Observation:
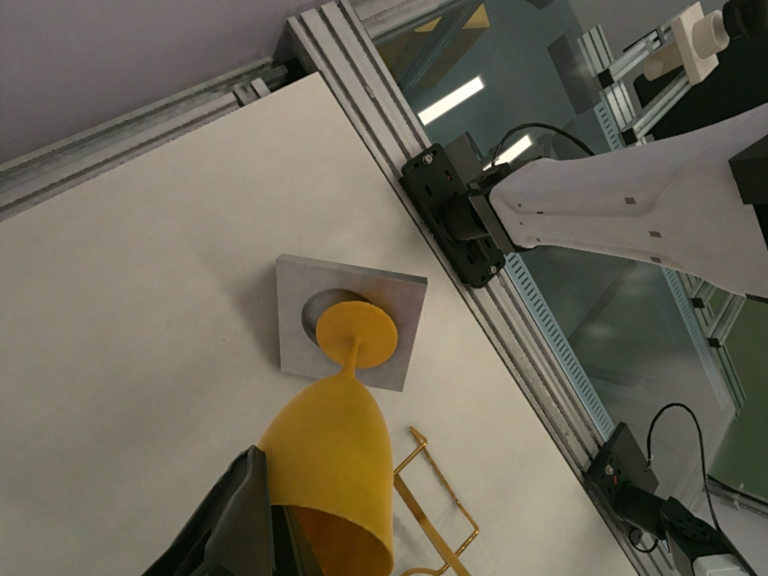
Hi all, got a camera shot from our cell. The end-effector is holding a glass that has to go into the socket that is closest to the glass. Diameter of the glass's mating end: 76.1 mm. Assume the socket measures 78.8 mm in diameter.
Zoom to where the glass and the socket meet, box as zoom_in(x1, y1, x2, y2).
zoom_in(180, 150, 550, 520)
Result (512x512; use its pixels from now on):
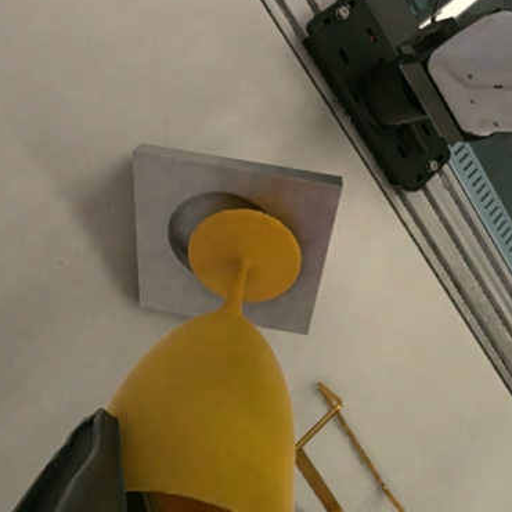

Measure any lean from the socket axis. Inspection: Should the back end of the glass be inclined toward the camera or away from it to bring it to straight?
The back end should be inclined 2° away from the camera.

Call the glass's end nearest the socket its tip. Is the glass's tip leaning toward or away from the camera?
It's leaning away from the camera.
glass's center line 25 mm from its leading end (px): (238, 281)
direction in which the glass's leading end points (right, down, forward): [0.07, -0.46, 0.88]
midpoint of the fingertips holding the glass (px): (78, 459)
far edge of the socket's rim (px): (210, 281)

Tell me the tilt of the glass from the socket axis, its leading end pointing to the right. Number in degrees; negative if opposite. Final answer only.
-1
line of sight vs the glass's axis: 38°
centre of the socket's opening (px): (223, 240)
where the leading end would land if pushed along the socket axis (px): (247, 248)

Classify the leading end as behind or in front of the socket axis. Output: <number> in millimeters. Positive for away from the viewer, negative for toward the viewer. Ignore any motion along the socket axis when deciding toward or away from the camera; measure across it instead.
0
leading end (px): (244, 257)

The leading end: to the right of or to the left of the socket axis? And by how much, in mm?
17 mm right

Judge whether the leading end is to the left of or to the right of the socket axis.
right
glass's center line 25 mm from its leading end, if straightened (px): (237, 282)
